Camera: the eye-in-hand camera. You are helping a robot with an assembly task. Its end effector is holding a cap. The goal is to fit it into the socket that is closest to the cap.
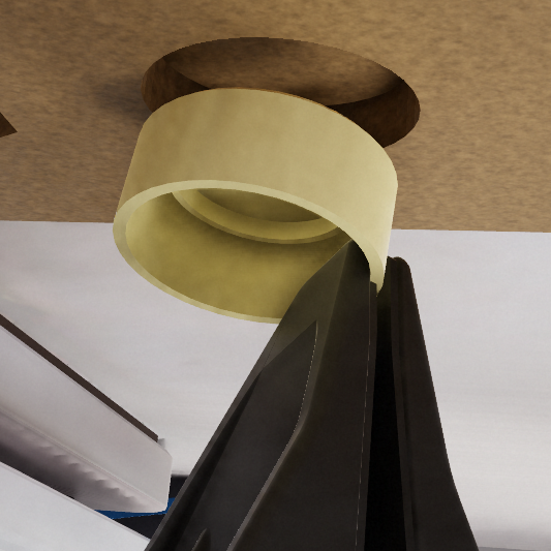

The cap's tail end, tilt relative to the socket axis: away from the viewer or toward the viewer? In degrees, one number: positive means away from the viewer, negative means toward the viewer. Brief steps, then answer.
Leading end at [268, 163]
10 mm back along its center line: [252, 235]
If it were straight, that would be at [260, 243]
The difference has a component of 5.4 px toward the viewer
At about 2.88 px/mm, that's 5.4 / 2.88 = 1.9 mm
Its tail end leans asin(1.9 / 10) = 11° that way, so its leading end points away from the viewer
Answer: -11

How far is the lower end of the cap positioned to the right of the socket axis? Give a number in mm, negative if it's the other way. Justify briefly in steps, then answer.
Leading end at [268, 163], socket at [279, 104]
Gap along the axis ≈ 6.2 mm
Pushed straight in, it lands at [272, 116]
Its miss has a component of 5.8 px to the left
Scale that way ≈ 8.4 px/mm
Offset = 5.8 / 8.4 = 0.7 mm
Answer: -0.7

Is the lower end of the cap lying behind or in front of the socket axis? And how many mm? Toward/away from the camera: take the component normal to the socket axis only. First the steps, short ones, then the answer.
Leading end at [268, 163], socket at [279, 104]
Gap along the axis ≈ 6.2 mm
Pushed straight in, it lands at [272, 116]
Its miss has a component of 12.1 px away from the viewer
Scale that way ≈ 3.55 px/mm
Offset = 12.1 / 3.55 = 3.4 mm
Answer: Behind, 3.4 mm

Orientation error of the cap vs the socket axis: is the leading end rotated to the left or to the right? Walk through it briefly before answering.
Leading end at [268, 163]
10 mm back along its center line: [252, 235]
If it were straight, that would be at [260, 243]
The difference has a component of 8.6 px to the left
At about 8.74 px/mm, that's 8.6 / 8.74 = 1.0 mm
Its tail end leans asin(1.0 / 10) = 6° that way, so its leading end points to the right
Answer: Right

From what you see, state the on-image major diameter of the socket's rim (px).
279 px

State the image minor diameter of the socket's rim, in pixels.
120 px

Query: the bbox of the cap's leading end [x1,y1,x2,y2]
[140, 81, 397, 233]

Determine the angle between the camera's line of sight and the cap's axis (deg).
57°

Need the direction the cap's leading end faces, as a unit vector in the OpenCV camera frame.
[0.18, -0.80, 0.57]
